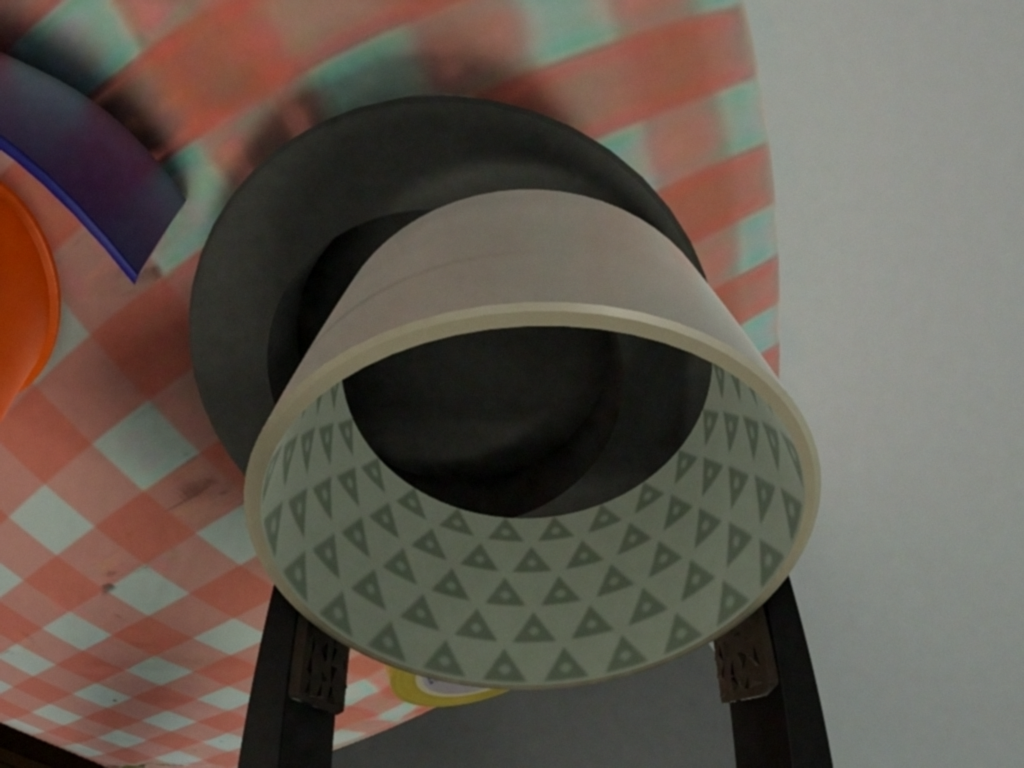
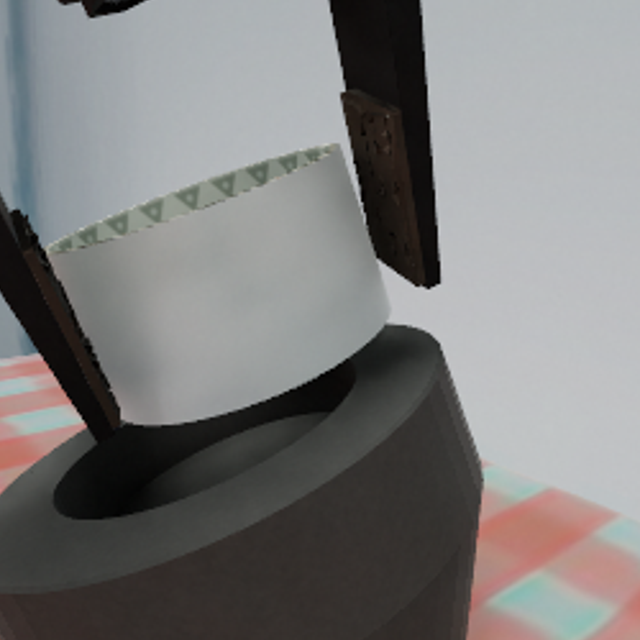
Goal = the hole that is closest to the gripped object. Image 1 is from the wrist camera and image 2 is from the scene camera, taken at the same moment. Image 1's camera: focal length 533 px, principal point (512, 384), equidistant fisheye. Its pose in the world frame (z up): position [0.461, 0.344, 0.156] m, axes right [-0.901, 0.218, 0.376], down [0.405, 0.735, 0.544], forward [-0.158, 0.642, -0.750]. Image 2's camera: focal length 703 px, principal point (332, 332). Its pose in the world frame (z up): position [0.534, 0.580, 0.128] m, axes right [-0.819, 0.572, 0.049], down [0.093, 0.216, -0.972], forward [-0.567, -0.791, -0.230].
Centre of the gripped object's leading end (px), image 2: (252, 347)
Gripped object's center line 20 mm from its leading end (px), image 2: (226, 281)
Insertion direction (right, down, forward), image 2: [0.35, 0.90, 0.25]
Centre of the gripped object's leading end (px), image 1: (528, 391)

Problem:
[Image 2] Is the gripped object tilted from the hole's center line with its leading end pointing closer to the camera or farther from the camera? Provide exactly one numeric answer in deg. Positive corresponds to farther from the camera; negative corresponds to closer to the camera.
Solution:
4.5

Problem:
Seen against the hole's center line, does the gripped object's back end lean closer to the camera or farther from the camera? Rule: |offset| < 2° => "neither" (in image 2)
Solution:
Closer
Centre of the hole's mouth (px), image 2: (207, 423)
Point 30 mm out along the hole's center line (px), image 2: (161, 320)
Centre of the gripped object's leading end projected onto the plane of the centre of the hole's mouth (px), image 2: (268, 385)
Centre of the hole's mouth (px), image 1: (439, 393)

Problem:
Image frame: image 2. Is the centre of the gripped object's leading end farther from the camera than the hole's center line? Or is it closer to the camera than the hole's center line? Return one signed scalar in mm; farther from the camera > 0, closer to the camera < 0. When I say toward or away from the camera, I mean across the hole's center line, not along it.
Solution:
9.6

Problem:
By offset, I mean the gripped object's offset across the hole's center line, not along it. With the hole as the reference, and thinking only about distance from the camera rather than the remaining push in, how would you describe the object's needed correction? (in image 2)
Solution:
Closer to the camera
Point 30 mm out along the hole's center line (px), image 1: (419, 478)

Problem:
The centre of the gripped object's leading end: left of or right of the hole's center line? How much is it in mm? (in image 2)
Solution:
19.0 mm right

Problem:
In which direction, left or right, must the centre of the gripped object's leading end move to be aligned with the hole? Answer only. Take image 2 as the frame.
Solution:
Left
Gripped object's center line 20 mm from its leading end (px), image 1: (531, 458)
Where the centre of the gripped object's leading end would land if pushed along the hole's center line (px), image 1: (527, 363)
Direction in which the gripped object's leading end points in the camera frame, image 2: [0.32, 0.89, 0.32]

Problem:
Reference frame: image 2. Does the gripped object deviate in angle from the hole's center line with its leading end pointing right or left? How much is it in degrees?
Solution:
0.9° left

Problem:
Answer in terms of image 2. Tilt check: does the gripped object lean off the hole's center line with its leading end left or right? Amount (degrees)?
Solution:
0.9° left
